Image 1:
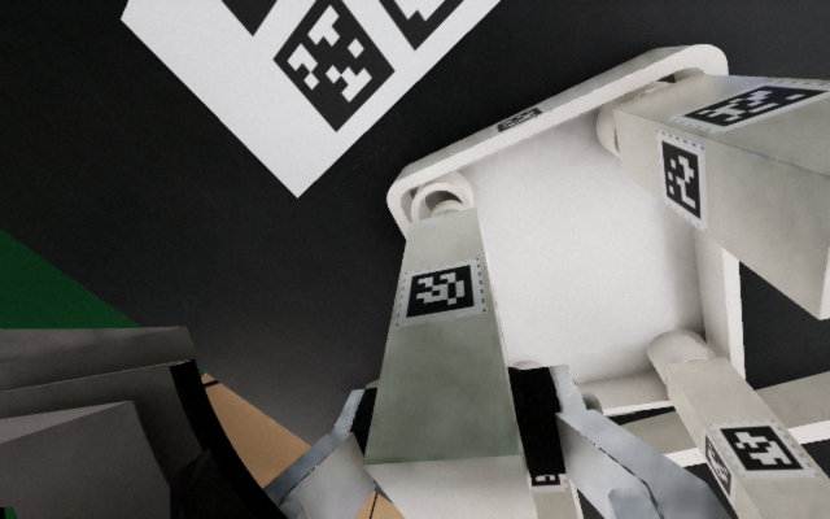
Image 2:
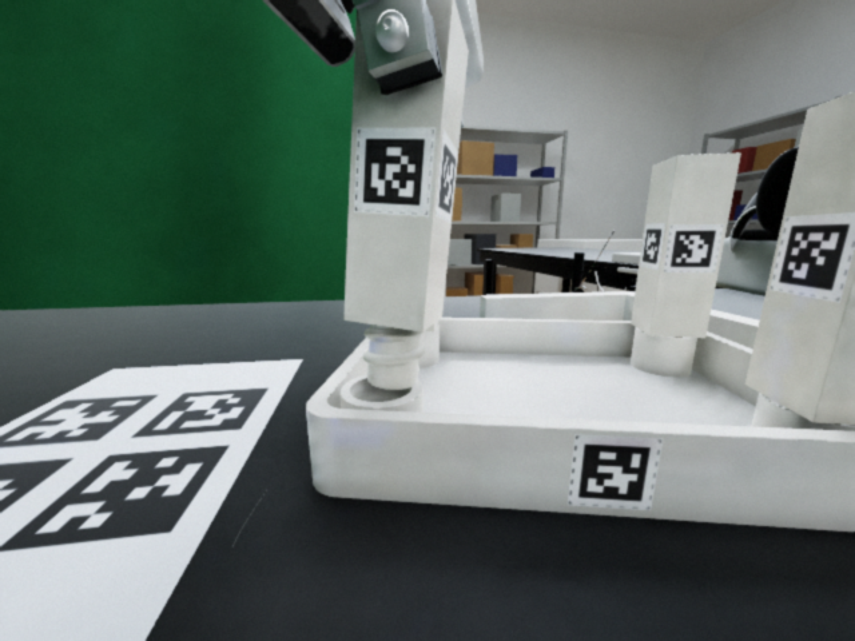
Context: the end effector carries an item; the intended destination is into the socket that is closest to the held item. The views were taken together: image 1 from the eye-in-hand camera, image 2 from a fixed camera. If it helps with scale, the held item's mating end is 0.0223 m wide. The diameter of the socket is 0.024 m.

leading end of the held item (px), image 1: (450, 217)
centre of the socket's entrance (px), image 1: (441, 212)
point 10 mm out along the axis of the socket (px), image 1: (439, 220)
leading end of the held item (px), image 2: (392, 380)
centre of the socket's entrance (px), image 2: (381, 387)
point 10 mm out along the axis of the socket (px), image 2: (380, 363)
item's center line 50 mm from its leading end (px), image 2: (401, 256)
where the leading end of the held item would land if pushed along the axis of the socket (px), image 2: (392, 384)
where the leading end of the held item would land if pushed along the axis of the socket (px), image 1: (450, 216)
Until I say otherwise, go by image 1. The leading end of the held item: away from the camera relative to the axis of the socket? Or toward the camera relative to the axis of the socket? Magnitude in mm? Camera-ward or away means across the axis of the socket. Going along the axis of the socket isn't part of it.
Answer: away, 1.1 mm
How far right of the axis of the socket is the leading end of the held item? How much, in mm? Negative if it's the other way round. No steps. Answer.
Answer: 5.1
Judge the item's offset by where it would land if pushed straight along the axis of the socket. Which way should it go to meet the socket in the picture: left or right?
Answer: Left
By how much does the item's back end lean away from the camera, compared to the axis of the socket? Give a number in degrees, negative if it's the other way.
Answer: 3
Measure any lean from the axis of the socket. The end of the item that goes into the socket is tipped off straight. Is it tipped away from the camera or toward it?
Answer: toward
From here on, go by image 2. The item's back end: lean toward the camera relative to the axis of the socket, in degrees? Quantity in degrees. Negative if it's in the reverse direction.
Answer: -1
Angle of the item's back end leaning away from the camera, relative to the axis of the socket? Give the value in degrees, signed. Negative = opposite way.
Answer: 1
